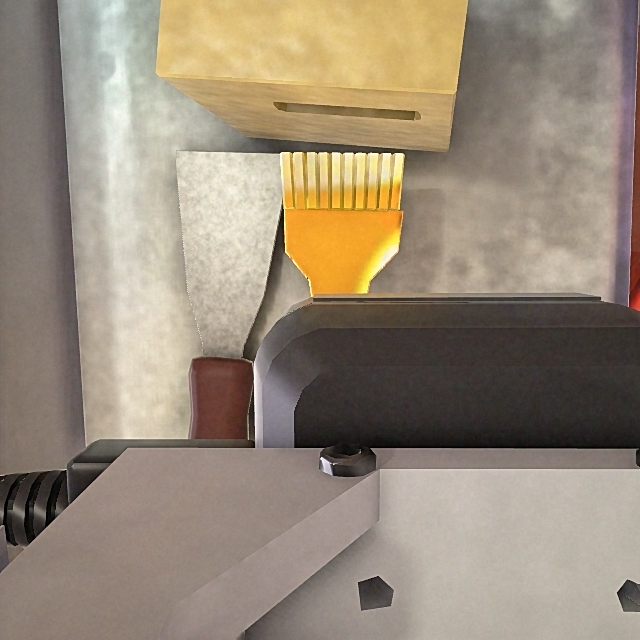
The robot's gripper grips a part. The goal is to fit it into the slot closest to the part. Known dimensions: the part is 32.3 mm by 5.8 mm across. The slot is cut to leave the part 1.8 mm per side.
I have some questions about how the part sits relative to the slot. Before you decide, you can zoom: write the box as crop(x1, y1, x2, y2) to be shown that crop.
crop(240, 30, 510, 300)
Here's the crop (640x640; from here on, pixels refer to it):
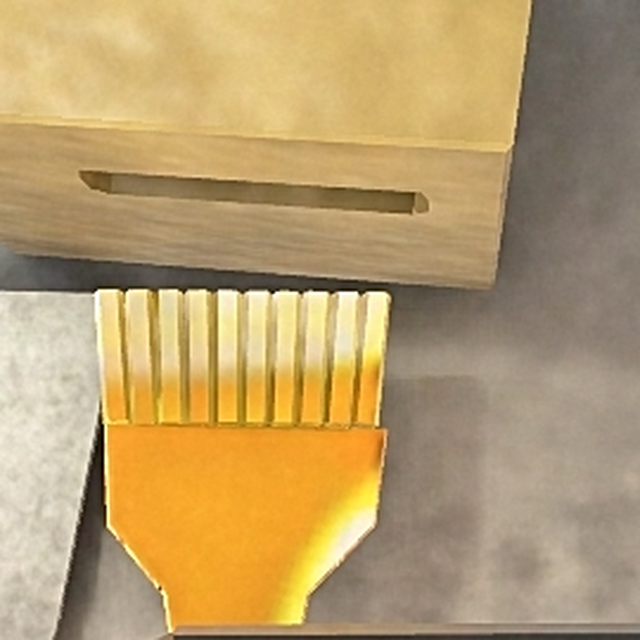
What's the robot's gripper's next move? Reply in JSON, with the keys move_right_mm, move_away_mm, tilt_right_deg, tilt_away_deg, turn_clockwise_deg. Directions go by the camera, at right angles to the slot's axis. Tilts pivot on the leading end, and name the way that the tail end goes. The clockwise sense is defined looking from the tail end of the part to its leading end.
{"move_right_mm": -0.1, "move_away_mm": -9.3, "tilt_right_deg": -6, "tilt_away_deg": 2, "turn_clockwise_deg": -11}
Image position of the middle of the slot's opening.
[252, 192]
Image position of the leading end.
[242, 295]
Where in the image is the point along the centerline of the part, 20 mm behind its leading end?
[239, 478]
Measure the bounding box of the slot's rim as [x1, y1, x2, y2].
[78, 171, 429, 213]
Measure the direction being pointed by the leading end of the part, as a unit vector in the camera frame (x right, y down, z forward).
[0.01, -1.00, -0.07]
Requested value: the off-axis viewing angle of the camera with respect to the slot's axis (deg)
77
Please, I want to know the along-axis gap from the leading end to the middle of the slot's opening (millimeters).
8.8
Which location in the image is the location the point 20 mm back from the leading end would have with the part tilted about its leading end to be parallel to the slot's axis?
[221, 478]
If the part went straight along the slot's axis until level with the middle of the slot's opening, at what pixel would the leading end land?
[251, 213]
